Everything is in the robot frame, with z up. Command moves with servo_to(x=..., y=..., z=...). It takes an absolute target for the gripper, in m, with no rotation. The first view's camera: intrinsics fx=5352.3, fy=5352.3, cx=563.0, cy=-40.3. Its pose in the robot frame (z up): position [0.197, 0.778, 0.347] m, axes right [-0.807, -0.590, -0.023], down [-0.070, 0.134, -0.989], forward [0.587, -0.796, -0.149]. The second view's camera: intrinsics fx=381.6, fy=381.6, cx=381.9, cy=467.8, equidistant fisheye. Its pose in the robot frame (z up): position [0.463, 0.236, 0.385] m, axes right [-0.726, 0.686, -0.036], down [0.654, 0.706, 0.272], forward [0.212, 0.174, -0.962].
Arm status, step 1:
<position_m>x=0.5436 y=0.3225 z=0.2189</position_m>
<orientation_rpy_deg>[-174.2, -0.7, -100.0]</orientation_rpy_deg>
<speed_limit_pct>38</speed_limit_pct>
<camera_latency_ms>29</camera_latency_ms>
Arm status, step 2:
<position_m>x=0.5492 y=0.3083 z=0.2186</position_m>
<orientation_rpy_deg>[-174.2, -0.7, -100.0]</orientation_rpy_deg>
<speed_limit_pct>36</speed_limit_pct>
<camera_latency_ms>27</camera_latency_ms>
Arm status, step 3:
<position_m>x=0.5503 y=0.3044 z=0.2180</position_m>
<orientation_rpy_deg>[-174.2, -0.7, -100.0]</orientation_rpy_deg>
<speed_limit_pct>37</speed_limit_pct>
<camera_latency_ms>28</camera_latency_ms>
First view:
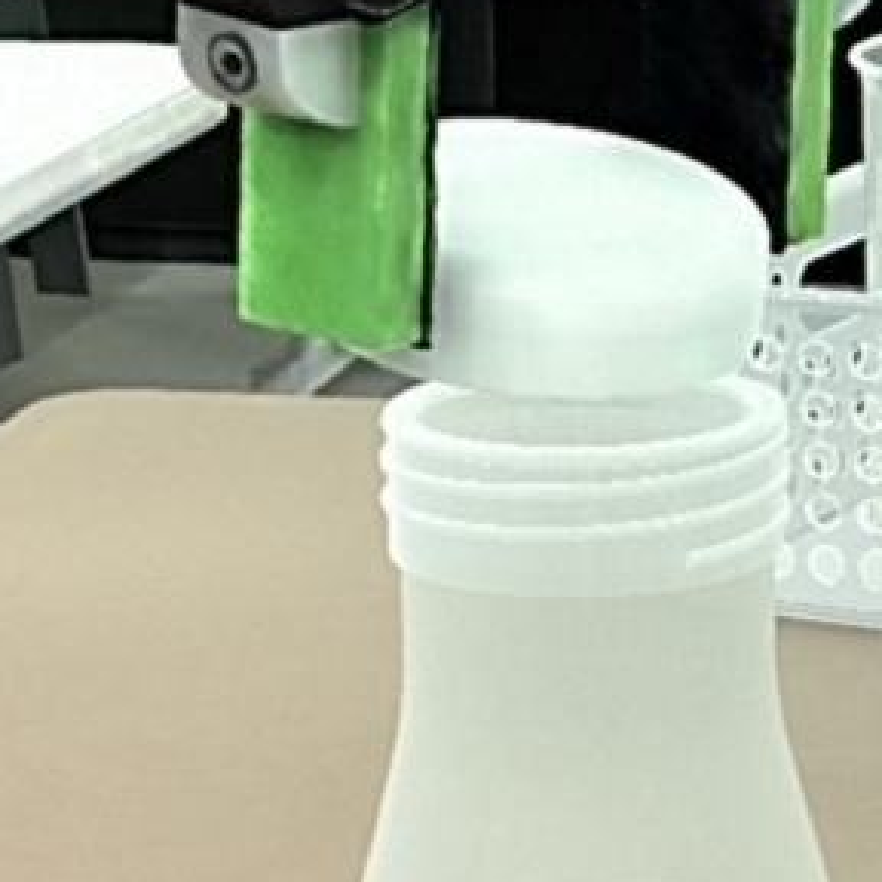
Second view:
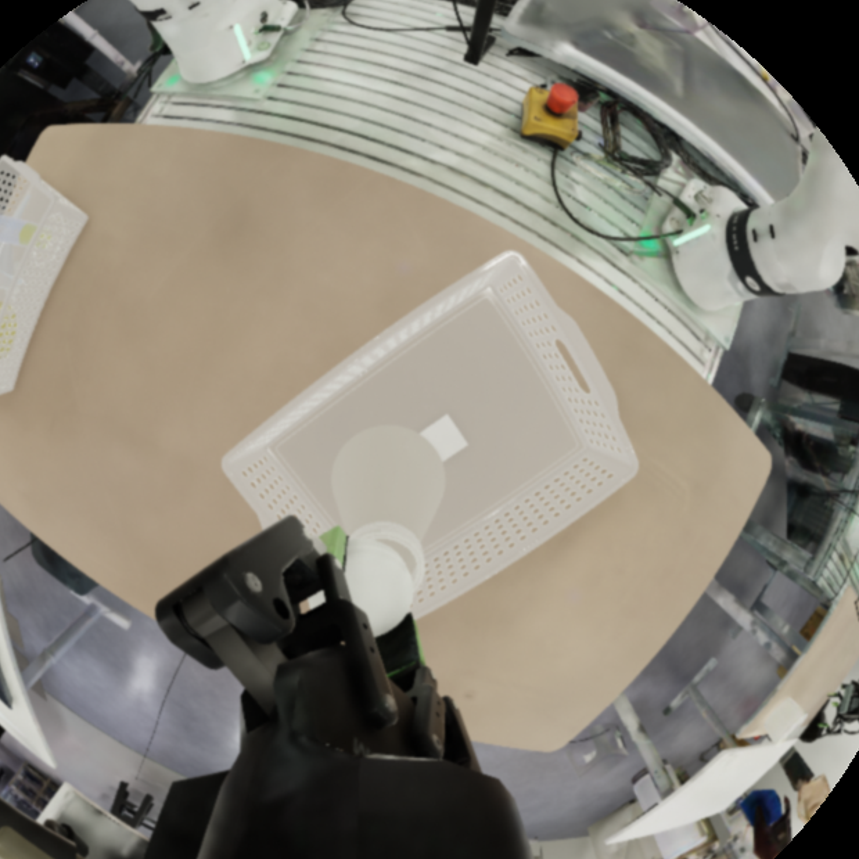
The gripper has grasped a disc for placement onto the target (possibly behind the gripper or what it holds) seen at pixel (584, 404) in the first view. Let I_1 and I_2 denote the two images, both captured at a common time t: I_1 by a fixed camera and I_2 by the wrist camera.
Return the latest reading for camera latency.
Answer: 28 ms
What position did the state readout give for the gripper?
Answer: x=0.5503 y=0.3044 z=0.2180
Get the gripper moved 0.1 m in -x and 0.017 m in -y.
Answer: servo_to(x=0.4503, y=0.2874, z=0.2180)
